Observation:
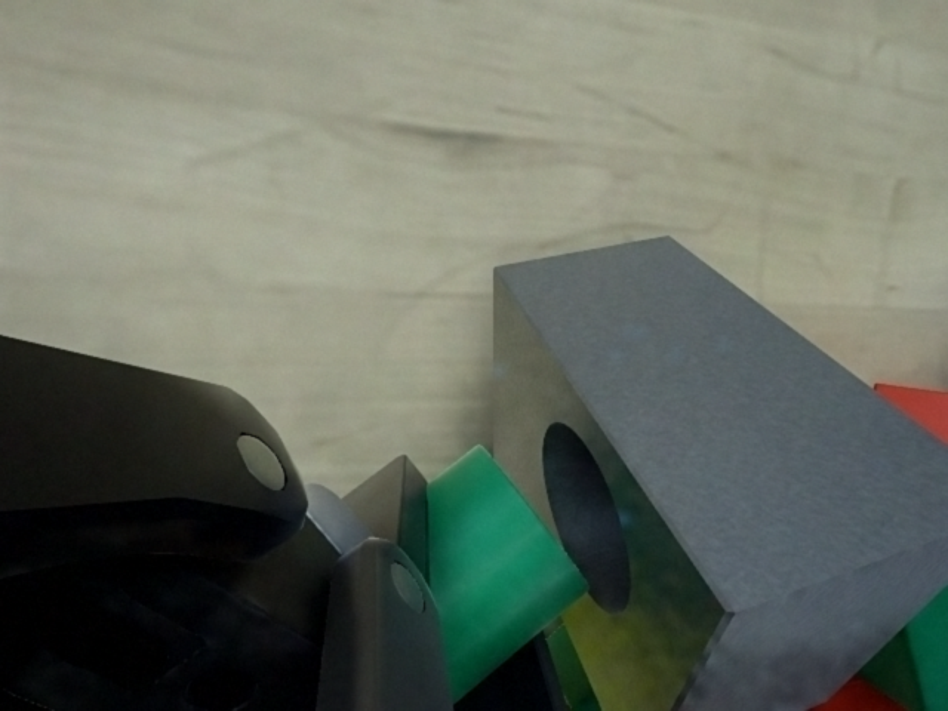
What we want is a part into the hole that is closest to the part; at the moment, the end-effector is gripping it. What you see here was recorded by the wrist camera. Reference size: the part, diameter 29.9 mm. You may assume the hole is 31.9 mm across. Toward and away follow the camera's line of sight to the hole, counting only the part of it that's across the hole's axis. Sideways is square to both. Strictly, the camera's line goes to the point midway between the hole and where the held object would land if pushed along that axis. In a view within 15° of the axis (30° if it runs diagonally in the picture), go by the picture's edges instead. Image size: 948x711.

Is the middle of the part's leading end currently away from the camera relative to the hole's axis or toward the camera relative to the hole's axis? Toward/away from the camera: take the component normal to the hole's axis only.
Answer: Away

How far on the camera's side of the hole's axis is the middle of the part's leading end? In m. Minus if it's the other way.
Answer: -0.003

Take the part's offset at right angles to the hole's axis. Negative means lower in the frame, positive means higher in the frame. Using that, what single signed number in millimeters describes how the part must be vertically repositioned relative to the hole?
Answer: -2 mm

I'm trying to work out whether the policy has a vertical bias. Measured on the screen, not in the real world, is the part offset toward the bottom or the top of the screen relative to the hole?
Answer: Top

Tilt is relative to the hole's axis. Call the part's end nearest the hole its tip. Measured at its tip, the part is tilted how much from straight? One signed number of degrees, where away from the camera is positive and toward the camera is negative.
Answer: -13°

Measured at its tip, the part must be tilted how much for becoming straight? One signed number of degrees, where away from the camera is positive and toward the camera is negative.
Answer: +13°

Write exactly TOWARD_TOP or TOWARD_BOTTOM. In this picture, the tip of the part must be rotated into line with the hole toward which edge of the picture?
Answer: TOWARD_BOTTOM

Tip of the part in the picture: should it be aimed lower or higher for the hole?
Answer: lower
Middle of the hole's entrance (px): [579, 514]
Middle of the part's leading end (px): [532, 512]
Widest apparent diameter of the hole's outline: 202 px
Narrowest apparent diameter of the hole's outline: 63 px
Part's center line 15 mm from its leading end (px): [463, 568]
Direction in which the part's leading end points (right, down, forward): [0.79, -0.60, 0.11]
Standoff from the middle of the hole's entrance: 0.007 m
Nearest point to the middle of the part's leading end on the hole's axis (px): [541, 525]
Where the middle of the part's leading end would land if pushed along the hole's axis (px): [569, 501]
